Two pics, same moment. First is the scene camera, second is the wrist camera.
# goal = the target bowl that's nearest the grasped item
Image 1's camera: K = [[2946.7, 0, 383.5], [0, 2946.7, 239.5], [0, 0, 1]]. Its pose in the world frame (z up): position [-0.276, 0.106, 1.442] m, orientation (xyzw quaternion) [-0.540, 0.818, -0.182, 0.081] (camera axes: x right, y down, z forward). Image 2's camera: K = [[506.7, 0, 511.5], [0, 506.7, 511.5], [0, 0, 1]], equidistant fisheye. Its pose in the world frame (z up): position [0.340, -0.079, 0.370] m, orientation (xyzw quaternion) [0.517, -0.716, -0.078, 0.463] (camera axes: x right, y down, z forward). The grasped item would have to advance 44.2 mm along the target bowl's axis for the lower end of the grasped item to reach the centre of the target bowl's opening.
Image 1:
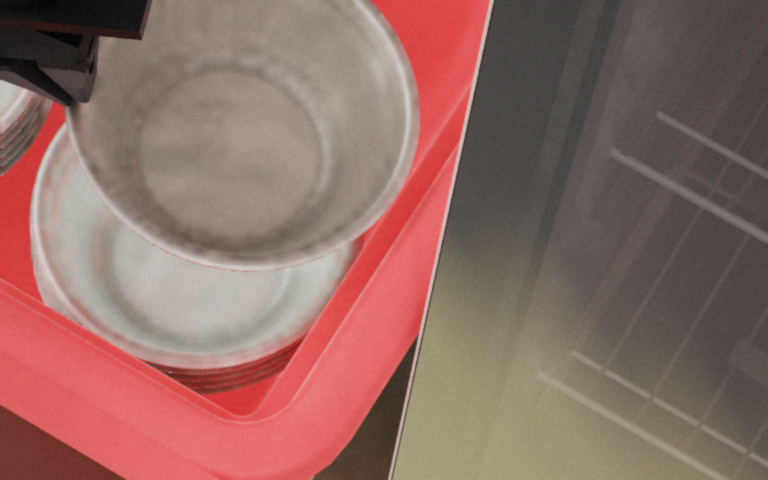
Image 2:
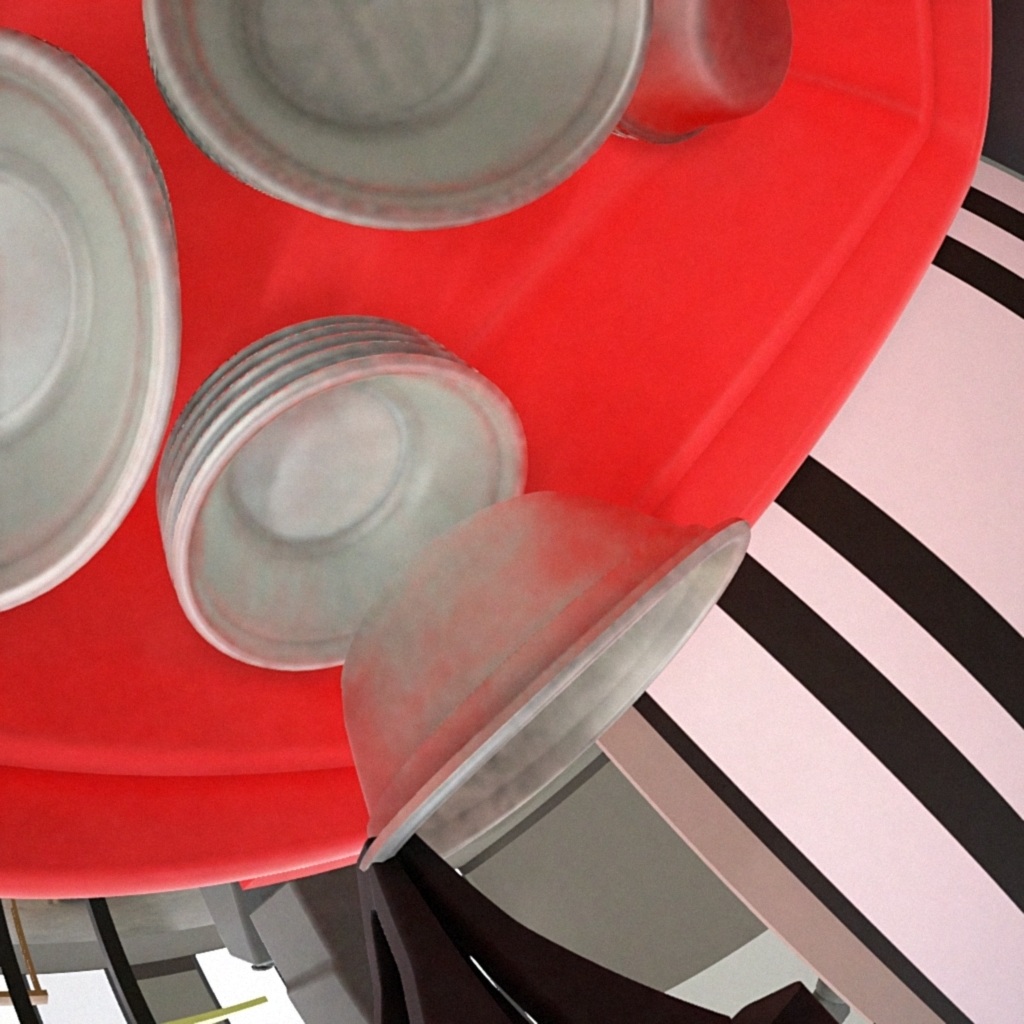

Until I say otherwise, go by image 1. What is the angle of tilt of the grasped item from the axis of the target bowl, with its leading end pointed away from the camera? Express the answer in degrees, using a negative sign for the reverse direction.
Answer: 1
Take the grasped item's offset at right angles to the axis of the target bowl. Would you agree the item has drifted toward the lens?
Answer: No
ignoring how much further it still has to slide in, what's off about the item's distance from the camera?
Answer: it's too far
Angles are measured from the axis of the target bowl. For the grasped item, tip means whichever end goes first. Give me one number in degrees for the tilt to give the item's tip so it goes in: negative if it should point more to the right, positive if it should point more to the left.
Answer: -6°
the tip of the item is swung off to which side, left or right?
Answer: left
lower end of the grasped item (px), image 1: [228, 154]
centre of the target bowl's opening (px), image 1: [200, 210]
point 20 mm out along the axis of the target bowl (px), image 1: [200, 192]
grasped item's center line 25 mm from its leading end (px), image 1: [235, 131]
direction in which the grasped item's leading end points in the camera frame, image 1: [-0.17, 0.37, 0.92]
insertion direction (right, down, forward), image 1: [-0.06, 0.39, 0.92]
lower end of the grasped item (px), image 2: [463, 605]
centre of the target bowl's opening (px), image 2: [372, 543]
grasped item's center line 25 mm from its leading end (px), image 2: [514, 658]
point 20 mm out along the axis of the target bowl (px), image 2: [395, 579]
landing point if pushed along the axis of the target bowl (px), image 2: [401, 523]
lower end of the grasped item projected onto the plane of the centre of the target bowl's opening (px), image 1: [226, 195]
